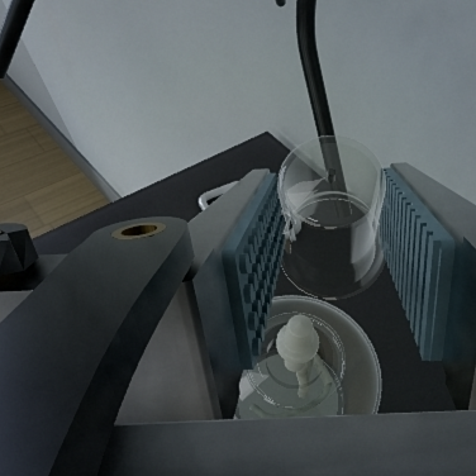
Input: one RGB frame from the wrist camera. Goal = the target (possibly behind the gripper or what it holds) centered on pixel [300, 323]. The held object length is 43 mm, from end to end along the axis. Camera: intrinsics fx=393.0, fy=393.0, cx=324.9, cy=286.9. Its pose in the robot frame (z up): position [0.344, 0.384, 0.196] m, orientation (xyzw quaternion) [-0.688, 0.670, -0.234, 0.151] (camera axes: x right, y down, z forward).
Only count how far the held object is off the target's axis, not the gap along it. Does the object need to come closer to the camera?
Yes.
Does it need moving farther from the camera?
No.
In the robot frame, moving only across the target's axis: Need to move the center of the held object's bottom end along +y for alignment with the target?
yes
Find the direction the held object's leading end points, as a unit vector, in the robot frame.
[0.26, -0.14, -0.95]
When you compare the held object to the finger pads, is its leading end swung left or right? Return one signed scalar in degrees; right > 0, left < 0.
0
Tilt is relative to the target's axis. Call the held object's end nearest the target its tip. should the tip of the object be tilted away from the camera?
no
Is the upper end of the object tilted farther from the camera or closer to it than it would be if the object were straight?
closer
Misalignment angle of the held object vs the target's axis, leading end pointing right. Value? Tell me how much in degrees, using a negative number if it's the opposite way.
6
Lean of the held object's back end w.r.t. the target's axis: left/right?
left
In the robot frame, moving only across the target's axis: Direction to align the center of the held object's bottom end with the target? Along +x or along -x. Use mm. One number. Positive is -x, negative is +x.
8.7
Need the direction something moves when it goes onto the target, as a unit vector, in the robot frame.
[0.00, 0.00, -1.00]
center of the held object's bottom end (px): x=332, y=247
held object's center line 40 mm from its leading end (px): x=331, y=179
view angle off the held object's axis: 22 degrees
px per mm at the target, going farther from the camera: 2.3
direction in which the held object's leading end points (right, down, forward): [0.03, 0.28, 0.96]
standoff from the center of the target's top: 37.9 mm
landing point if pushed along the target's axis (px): x=319, y=305
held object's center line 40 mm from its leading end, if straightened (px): x=356, y=143
